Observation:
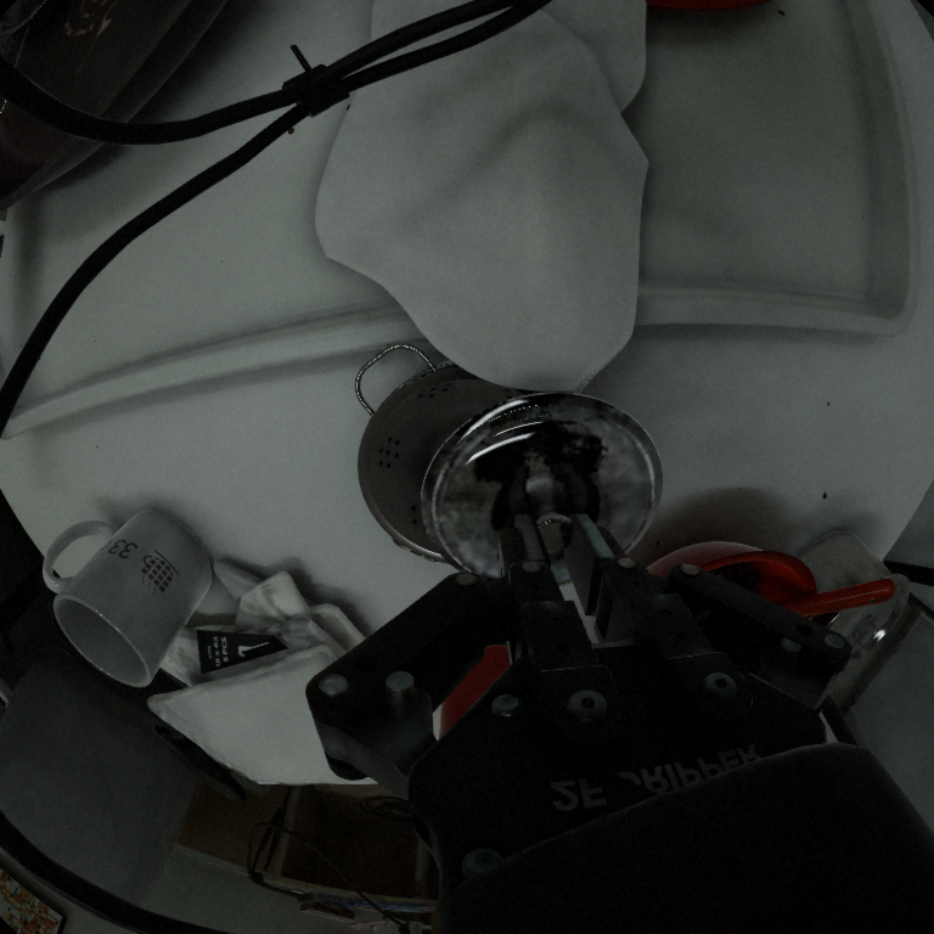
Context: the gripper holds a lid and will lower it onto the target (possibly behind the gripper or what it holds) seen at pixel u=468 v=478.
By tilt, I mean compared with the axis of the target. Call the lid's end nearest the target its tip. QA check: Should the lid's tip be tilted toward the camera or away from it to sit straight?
The tip should be tilted 6° away from the camera.

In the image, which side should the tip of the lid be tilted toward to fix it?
Right

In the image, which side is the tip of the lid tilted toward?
Left

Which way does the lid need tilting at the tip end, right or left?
Right

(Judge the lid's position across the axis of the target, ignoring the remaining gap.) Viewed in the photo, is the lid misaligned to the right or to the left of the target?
Right

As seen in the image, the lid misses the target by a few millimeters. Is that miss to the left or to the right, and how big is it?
To the right, 30.9 mm
